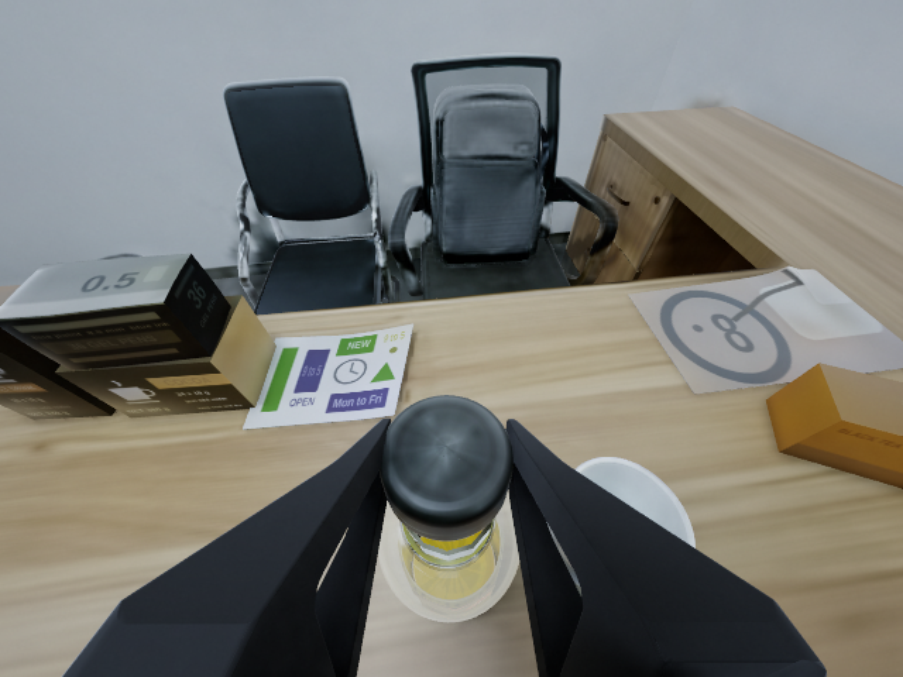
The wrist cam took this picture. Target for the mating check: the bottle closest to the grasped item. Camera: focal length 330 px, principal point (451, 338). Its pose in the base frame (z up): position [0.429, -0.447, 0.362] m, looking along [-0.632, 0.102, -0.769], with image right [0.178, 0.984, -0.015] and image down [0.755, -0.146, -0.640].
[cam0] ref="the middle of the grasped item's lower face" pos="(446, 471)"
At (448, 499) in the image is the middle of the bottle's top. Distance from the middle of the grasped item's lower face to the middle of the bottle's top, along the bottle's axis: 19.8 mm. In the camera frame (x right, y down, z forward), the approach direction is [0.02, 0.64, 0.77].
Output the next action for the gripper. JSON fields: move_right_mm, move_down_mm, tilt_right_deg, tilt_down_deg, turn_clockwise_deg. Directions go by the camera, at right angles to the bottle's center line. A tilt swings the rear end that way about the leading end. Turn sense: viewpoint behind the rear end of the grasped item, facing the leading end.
{"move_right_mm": 0.2, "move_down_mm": 3.8, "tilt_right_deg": -1, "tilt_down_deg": 5, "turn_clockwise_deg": 0}

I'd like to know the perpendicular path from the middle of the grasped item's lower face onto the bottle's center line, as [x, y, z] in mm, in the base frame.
[3.8, -0.5, 0.0]

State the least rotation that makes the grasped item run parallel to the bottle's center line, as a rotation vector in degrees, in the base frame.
[2, 5, 0]

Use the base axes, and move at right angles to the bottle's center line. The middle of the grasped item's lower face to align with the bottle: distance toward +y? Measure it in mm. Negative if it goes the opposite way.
-1

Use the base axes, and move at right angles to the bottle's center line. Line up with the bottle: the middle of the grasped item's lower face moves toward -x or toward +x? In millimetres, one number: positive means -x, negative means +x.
-4

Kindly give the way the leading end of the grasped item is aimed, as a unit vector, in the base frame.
[0.09, -0.03, -1.00]
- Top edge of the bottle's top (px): (448, 452)
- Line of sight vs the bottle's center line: 13.9°
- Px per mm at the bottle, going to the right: 2.6
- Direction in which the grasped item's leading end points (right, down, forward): [0.00, 0.71, 0.71]
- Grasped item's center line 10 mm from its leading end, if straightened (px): (445, 461)
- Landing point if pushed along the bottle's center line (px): (447, 488)
